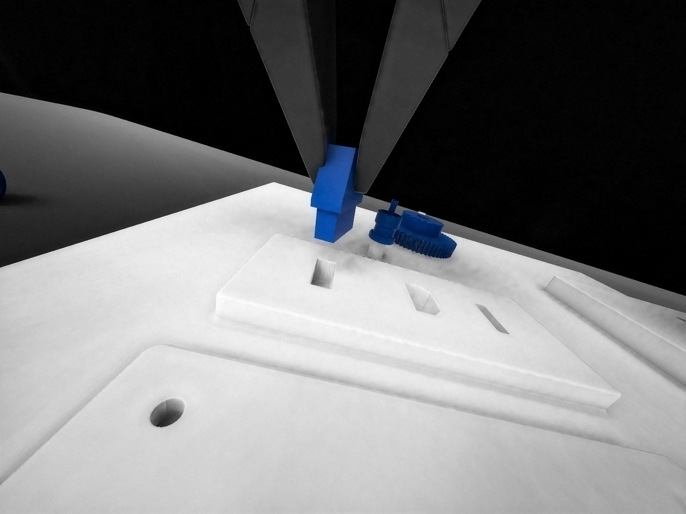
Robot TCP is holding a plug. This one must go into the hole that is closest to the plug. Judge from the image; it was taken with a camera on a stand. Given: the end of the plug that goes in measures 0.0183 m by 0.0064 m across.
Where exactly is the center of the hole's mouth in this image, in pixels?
(324, 272)

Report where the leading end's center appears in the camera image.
(335, 232)

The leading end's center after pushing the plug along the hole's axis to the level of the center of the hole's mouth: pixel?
(324, 269)

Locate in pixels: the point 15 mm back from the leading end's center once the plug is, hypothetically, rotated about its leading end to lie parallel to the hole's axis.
(347, 188)

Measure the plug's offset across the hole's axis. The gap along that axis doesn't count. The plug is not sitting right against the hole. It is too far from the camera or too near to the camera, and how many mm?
Too far from the camera, by 2.1 mm.

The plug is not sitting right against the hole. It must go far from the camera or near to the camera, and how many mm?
Near to the camera, by 2.1 mm.

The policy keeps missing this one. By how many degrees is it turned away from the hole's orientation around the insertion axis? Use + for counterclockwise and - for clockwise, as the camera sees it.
-18.4°

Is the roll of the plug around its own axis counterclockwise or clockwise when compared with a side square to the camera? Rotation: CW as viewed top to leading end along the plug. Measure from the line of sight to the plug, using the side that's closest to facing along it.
Clockwise
